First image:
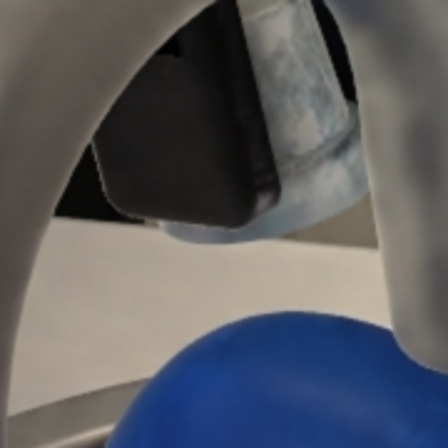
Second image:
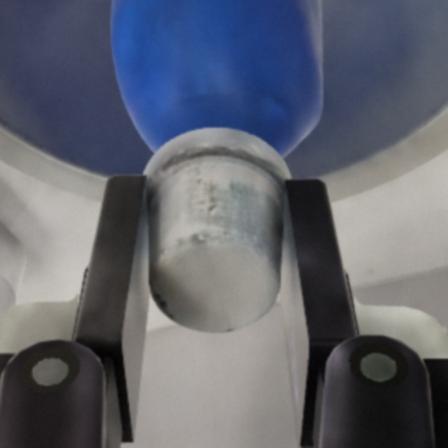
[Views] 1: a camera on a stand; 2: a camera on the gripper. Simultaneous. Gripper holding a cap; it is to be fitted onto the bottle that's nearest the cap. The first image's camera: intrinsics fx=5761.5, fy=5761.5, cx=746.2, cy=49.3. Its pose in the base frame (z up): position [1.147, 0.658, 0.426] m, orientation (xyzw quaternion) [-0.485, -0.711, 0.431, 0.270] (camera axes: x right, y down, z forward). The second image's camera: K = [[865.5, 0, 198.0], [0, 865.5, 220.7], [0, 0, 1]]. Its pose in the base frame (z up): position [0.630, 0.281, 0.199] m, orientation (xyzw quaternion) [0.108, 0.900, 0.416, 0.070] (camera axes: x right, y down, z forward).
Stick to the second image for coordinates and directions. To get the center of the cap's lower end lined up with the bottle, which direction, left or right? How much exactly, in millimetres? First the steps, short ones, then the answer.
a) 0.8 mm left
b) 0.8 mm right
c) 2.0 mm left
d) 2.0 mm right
Leading end at [216, 191], bottle at [214, 131]
Gap along the axis ≈ 17.3 mm
Pushed straight on, it lands at [218, 120]
Its miss has a component of 4.2 px right
Scale that way ≈ 5.51 px/mm
Offset = 4.2 / 5.51 = 0.8 mm
So: a

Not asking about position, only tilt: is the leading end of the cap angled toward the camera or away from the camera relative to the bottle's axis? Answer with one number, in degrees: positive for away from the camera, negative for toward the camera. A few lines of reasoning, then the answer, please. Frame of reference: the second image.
If it were straight, the cap would be seen about 48° from end-on
It's seen about 35° from end-on
Its back end leans 48 - 35 = 13° toward the camera, so its leading end points away from the camera
So: 13

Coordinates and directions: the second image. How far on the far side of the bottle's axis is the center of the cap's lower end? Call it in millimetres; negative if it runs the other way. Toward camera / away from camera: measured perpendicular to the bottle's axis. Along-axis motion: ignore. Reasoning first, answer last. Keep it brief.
The second image: leading end at [216, 191], bottle at [214, 131]
The first image: leading end at [270, 197], bottle at [295, 339]
Let g be the gap along the axis, d the offset away from the second image's camera, and s the offset to the right in the second image
s ≈ 0.8 mm
In the second image it looks 10.0 mm out along the axis: 0.69 g + 0.72 d = 10.0
In the first image it looks 16.1 mm out along the axis: 0.85 g - 0.36 d + 0.38 s = 16.1
Solving: g = 17.4 mm, d = -2.8 mm
So: -2.8
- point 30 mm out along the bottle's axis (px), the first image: [275, 108]
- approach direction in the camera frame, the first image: [0.03, 0.88, 0.48]
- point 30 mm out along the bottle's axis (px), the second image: [209, 261]
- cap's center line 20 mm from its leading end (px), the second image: [214, 268]
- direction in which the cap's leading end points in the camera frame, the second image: [0.03, -0.60, 0.80]
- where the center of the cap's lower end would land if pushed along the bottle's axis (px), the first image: [281, 329]

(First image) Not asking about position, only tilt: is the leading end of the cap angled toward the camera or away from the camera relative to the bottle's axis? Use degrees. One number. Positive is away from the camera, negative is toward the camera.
-9

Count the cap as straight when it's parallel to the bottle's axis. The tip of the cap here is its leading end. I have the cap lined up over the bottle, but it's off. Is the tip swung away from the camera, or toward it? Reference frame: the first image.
Toward the camera.
